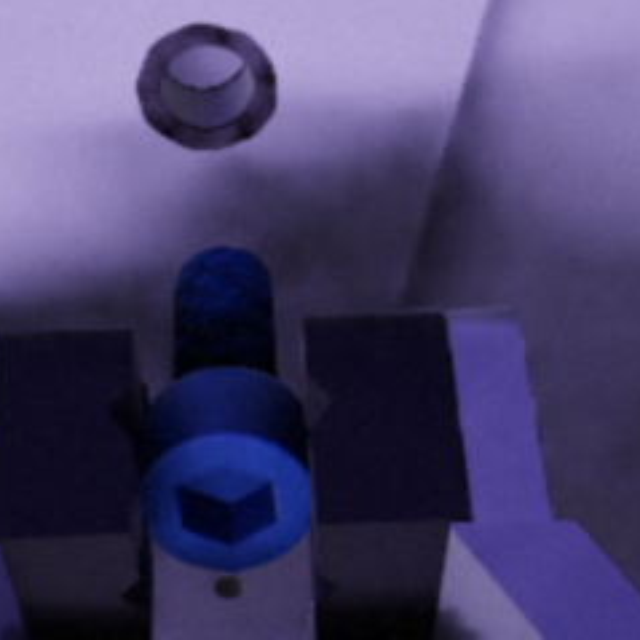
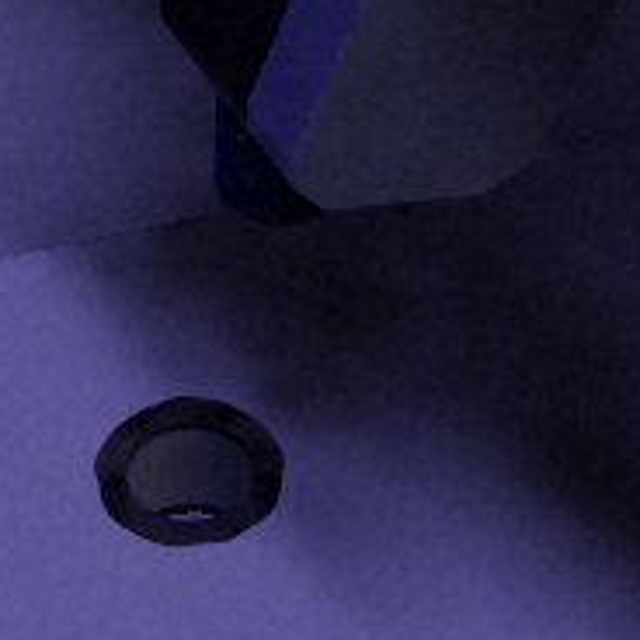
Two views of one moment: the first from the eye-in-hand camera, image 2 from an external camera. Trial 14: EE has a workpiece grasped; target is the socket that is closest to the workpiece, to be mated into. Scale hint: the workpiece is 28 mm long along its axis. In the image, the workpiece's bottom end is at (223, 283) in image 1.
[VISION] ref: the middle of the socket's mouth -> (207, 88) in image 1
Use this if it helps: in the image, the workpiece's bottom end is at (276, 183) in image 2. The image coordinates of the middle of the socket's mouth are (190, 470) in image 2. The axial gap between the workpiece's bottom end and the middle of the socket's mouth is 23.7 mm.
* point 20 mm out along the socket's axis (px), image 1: (216, 191)
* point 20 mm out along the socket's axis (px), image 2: (185, 264)
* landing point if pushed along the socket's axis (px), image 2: (273, 432)
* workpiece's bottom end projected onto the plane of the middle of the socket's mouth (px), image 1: (211, 152)
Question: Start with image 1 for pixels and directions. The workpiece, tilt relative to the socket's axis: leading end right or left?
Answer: right
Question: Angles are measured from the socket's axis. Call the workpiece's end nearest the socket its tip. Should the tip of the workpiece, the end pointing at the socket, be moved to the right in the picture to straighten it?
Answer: No
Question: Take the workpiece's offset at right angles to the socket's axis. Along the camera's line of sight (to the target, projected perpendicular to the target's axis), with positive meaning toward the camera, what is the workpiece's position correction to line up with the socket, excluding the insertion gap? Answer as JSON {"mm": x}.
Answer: {"mm": 7}
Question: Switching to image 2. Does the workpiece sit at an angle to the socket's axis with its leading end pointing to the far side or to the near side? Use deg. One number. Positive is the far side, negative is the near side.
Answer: 1.6
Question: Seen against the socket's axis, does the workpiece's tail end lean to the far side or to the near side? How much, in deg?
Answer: 1.6° to the near side
